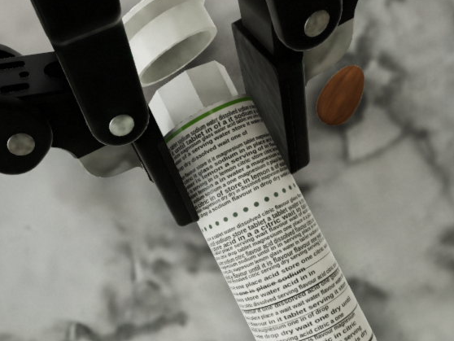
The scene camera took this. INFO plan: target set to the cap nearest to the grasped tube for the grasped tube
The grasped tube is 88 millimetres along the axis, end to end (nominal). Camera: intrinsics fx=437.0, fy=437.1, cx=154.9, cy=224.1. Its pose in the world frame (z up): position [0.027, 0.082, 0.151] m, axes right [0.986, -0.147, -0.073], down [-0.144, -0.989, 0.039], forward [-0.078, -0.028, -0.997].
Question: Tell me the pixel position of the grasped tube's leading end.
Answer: x=185, y=85
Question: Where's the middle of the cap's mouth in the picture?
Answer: x=175, y=58
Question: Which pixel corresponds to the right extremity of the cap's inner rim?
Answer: x=212, y=33
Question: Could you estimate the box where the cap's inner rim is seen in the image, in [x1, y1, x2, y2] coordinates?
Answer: [141, 30, 211, 83]
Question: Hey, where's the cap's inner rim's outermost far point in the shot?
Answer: x=180, y=67
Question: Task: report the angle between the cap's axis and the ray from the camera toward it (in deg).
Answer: 76
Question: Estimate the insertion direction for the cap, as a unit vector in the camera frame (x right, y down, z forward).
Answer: [-0.53, -0.85, -0.03]
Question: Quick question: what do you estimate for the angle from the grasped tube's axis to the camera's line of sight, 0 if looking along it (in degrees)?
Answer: 73
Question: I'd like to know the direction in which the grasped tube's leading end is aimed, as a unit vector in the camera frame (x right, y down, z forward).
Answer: [-0.44, -0.90, 0.05]
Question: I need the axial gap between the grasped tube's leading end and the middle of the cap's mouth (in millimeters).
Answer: 10.0
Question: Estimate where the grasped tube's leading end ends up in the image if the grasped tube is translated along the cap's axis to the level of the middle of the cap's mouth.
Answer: x=167, y=54
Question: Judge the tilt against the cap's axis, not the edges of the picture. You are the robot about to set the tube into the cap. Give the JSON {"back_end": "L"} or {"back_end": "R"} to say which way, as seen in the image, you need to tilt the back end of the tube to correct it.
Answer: {"back_end": "R"}
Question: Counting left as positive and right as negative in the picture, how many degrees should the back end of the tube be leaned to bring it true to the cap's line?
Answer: -4°
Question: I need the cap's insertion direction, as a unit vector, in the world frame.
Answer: [-0.39, 0.92, 0.04]
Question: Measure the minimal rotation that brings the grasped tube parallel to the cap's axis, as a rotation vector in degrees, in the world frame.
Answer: [5, 2, 5]
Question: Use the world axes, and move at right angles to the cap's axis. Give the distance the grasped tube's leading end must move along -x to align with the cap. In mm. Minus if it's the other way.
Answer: -2.5
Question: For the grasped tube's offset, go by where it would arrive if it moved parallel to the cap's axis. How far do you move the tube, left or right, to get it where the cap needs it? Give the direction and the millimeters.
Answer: 1.6 mm right
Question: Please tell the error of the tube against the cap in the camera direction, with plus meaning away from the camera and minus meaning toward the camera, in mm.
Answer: -8.8 mm
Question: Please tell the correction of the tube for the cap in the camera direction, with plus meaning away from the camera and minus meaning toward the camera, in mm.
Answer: +8.8 mm
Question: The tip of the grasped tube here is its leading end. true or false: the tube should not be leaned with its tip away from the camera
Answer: true
